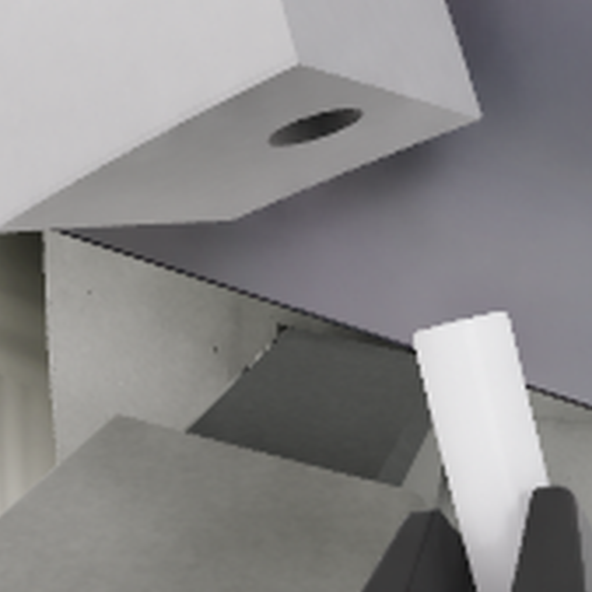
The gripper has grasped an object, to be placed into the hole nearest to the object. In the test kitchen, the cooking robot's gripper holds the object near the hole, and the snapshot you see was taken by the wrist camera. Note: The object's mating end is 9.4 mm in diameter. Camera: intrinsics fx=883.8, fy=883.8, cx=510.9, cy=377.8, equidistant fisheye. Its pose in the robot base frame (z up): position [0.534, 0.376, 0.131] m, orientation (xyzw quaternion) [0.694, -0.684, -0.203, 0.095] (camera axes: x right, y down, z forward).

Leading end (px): [459, 322]
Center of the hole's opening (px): [315, 127]
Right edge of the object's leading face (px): [506, 310]
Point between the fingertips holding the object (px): [505, 527]
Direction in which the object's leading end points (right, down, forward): [-0.23, -0.97, -0.06]
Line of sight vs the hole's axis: 76°
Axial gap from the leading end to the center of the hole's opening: 23.2 mm
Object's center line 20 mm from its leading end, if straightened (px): [519, 513]
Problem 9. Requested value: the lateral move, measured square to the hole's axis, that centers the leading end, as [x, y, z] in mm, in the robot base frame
[-2.5, 7.8, 0.9]
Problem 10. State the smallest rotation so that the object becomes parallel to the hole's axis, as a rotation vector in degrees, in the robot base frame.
[2, -2, 3]
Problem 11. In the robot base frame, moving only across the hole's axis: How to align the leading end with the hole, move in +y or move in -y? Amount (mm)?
+y, 7.8 mm
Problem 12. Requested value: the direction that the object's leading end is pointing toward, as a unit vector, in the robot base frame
[0.91, 0.27, -0.31]
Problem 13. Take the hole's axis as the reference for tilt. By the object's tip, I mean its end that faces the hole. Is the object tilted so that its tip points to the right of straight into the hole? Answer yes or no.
yes
